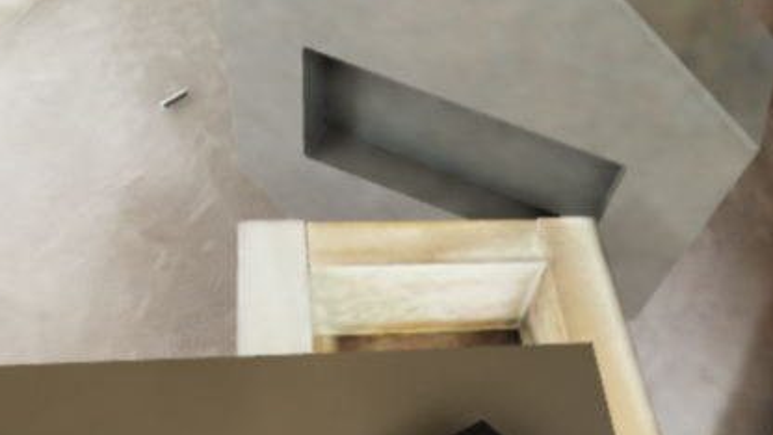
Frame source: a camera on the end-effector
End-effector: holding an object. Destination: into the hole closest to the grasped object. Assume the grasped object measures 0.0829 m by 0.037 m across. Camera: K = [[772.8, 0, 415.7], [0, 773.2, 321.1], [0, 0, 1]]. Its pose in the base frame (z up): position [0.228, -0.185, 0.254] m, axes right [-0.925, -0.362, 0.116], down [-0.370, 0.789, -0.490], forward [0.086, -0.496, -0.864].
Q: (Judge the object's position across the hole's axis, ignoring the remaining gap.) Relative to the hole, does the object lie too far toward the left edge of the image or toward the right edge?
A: It lies too far toward the right edge.
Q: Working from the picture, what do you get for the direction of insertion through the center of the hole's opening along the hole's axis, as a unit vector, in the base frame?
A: [0.00, -1.00, 0.00]
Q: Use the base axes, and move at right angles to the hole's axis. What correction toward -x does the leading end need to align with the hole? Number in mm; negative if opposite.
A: -4
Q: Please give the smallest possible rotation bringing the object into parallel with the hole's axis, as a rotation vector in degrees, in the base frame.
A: [-3, 0, -28]
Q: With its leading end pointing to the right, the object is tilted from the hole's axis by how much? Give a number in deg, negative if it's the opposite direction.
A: -27
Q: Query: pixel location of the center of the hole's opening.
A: (449, 161)
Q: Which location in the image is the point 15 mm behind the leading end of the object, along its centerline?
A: (421, 316)
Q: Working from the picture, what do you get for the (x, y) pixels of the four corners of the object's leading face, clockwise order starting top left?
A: (237, 218), (596, 214), (554, 301), (247, 310)
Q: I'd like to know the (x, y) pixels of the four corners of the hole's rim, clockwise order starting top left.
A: (302, 45), (628, 167), (578, 261), (303, 156)
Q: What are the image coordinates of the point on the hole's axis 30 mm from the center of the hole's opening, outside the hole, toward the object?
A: (409, 242)
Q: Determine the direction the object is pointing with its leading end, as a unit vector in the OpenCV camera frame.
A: [-0.12, -0.85, 0.52]
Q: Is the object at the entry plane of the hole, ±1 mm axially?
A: no
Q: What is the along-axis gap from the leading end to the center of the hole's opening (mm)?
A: 36
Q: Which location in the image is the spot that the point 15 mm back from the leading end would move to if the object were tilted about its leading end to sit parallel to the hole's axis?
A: (391, 312)
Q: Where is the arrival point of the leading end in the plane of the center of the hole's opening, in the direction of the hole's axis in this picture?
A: (463, 163)
